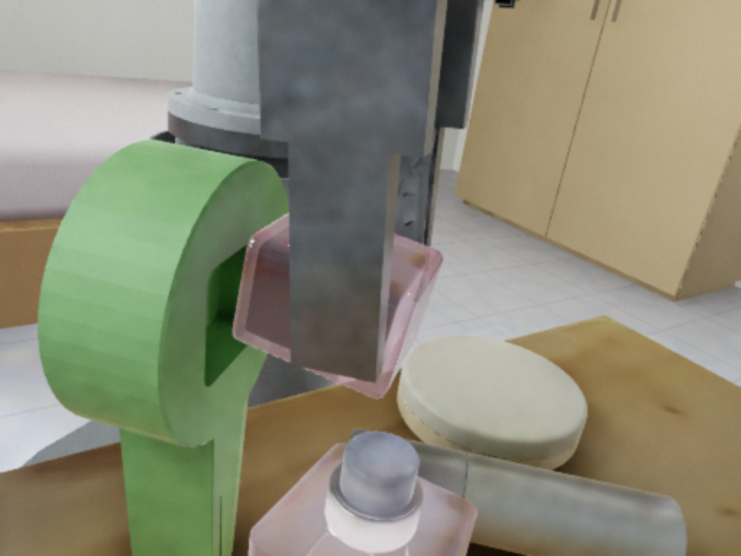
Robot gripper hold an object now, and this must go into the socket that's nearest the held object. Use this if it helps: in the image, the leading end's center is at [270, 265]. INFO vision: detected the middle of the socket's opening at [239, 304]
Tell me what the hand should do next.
Swing the object's back end 8° up in the image, pivoting on its leading end. Move the object 9.5 mm down in the image and 1.6 mm farther from the camera. Then slide it straight in.

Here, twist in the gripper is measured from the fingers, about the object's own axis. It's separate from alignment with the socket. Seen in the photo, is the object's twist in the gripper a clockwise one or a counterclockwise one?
It's a counterclockwise twist.

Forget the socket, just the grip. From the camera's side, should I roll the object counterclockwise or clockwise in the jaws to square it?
clockwise

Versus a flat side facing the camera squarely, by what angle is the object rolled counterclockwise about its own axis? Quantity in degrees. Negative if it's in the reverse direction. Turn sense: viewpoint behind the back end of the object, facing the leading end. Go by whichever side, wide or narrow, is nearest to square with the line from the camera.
30

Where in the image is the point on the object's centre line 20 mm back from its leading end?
[355, 300]

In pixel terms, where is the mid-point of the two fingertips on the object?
[367, 321]

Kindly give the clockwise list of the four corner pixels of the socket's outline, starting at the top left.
[207, 272], [271, 226], [263, 327], [204, 393]

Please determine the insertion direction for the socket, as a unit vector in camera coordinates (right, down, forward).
[-0.96, -0.22, 0.16]

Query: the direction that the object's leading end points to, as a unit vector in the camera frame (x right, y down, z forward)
[-0.92, -0.36, 0.18]

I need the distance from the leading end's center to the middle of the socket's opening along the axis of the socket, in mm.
5.1

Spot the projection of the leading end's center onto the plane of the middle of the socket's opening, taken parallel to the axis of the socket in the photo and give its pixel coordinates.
[247, 260]

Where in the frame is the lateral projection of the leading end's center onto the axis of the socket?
[261, 309]
